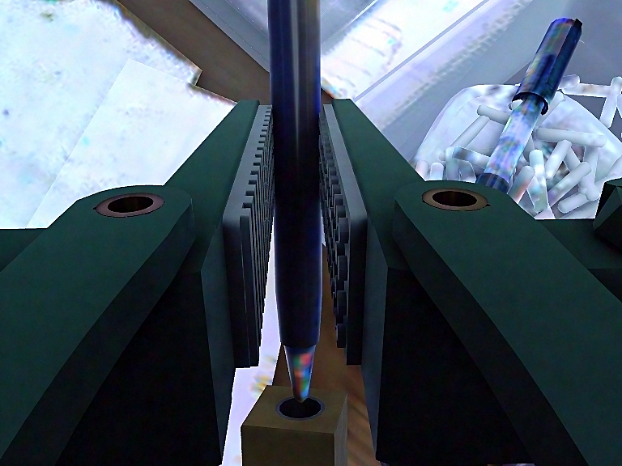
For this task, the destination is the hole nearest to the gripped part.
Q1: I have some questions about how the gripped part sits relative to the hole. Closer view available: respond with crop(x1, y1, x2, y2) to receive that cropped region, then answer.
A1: crop(190, 250, 400, 460)
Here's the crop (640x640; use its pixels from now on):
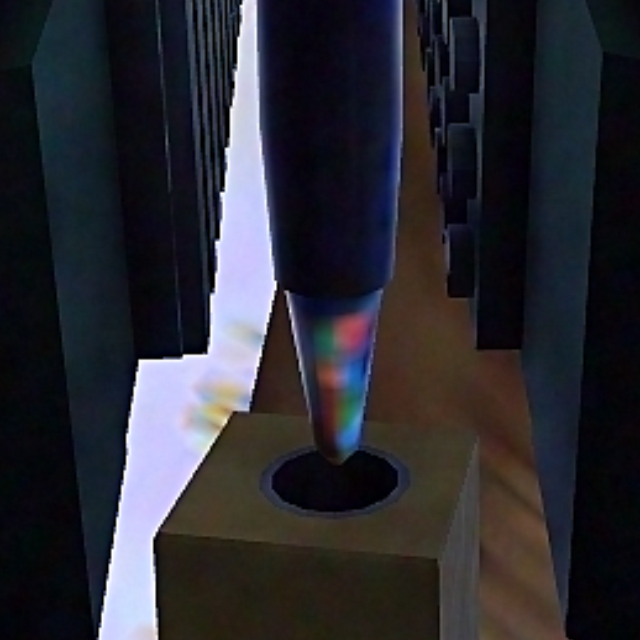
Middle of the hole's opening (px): (335,479)
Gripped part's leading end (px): (337,462)
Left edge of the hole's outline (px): (270,481)
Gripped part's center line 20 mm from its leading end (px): (333,255)
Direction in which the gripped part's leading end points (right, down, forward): [0.01, 0.97, 0.24]
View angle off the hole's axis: 61.8°
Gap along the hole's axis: 3 mm
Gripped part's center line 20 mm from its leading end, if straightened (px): (331,248)
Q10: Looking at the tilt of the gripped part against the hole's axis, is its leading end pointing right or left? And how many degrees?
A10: 0.3° left
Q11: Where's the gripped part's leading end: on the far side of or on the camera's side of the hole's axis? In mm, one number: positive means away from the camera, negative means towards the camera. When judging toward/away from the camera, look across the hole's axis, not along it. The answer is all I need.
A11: -2
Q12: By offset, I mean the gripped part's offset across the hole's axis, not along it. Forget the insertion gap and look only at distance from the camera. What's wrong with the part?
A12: Too close to the camera.
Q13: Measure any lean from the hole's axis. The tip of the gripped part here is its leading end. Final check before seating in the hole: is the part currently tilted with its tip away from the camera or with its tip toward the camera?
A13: It is tilted with its tip 4.4° away from the camera.
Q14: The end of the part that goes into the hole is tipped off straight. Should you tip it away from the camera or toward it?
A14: toward
